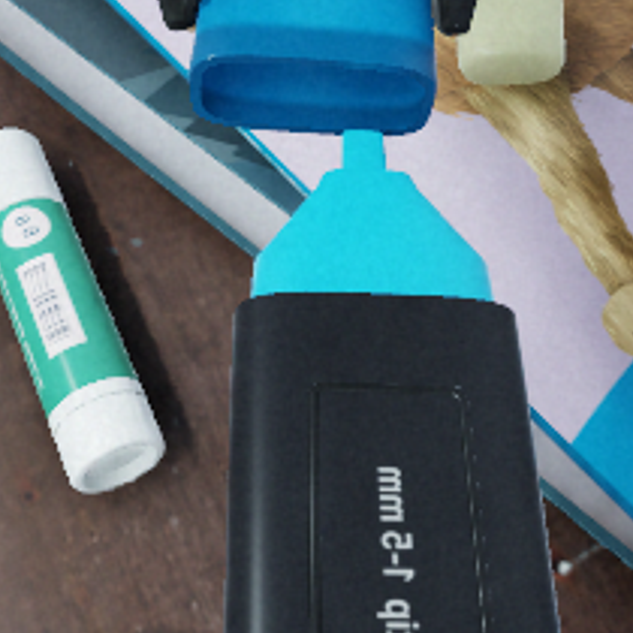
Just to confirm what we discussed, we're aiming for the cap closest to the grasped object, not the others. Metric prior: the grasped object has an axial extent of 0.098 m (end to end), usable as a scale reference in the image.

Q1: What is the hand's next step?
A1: Tilt the grasped object's back end 3 degrees left and 5 degrees farther from the camera, pivoting on its leading end. Shift the grasped object 5.6 mm left and 3.5 mm closer to the camera. Then guide it straight in.
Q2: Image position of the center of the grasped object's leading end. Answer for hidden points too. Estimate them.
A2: (361, 132)
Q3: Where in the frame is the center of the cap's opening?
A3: (311, 97)
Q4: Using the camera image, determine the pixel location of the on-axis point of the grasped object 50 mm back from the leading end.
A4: (386, 590)
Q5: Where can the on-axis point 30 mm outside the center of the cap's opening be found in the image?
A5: (300, 351)
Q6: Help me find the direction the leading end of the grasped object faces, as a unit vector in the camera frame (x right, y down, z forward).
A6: [-0.01, -0.76, 0.65]
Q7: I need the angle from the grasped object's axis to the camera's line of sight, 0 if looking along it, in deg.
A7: 49 degrees
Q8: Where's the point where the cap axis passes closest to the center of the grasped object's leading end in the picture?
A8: (311, 111)
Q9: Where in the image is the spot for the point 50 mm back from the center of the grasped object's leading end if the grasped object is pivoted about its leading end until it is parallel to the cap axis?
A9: (354, 606)
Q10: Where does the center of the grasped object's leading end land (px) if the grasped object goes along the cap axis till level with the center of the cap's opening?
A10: (362, 118)
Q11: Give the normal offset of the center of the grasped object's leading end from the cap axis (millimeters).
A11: 6.6 mm
